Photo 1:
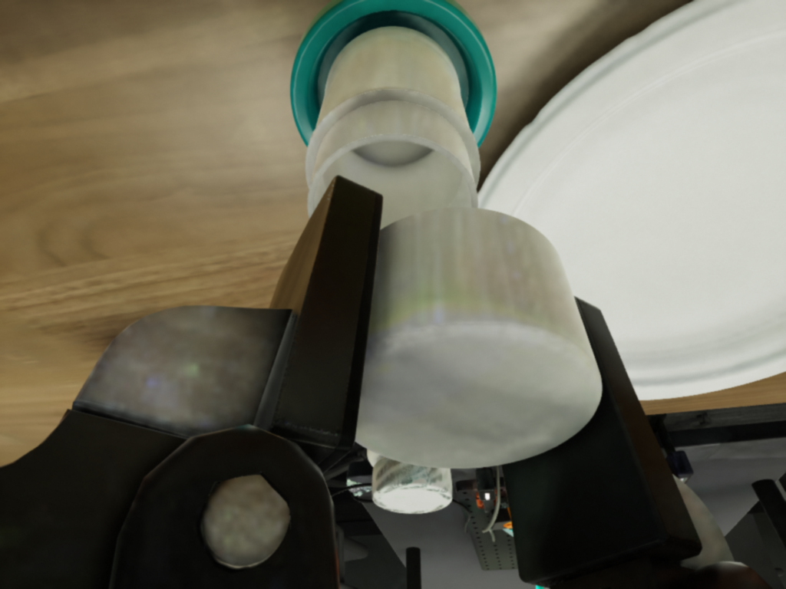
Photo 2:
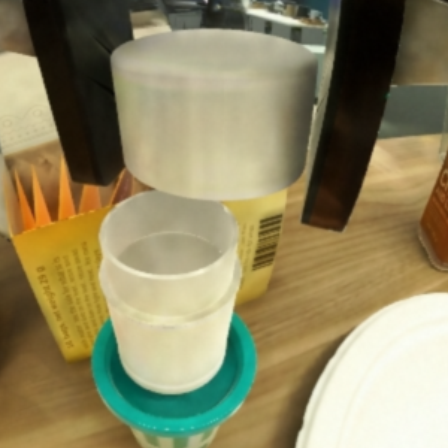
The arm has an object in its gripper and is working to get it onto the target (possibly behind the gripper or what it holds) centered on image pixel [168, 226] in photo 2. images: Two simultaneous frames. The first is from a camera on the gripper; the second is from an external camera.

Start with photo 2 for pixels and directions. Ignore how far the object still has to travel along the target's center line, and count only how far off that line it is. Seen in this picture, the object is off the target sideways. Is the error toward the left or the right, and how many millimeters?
Toward the right, 9 mm
